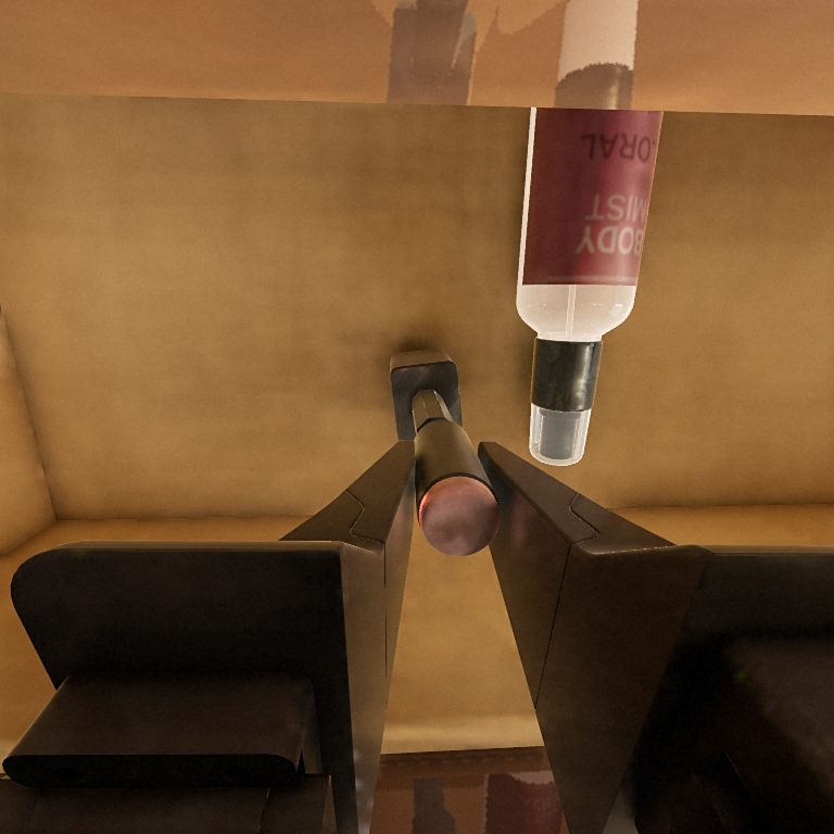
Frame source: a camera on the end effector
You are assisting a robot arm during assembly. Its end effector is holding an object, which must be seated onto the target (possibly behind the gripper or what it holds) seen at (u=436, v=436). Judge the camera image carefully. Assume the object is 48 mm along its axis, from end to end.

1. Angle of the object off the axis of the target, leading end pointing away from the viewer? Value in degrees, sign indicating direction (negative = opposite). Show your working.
If it were straight, the object would be seen about 21° from end-on
It's seen about 18° from end-on
Its rear end leans 21 - 18 = 3° toward the viewer, so its leading end points away from the viewer
Answer: 3
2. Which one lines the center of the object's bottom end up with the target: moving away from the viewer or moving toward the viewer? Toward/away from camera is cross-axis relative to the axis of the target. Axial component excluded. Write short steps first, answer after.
Leading end at [441, 448], target at [436, 436]
Gap along the axis ≈ 4.8 mm
Pushed straight on, it lands at [439, 442]
Its miss has a component of 7.0 px away from the viewer
Scale that way ≈ 3.08 px/mm
Offset = 7.0 / 3.08 = 2.3 mm
Answer: Toward
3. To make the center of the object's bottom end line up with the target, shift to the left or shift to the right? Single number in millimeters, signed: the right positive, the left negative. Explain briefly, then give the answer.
Leading end at [441, 448], target at [436, 436]
Gap along the axis ≈ 4.8 mm
Pushed straight on, it lands at [439, 442]
Its miss has a component of 1.2 px to the right
Scale that way ≈ 3.27 px/mm
Offset = 1.2 / 3.27 = 0.4 mm
Answer: -0.4
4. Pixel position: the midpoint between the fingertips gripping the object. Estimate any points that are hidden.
[440, 459]
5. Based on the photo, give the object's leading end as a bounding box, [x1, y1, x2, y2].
[412, 419, 470, 475]
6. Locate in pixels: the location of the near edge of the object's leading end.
[433, 421]
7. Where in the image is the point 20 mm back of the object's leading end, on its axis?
[447, 471]
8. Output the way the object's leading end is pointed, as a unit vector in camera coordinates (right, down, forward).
[-0.02, -0.22, 0.97]
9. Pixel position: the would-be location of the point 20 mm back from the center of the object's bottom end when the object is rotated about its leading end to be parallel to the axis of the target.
[450, 475]
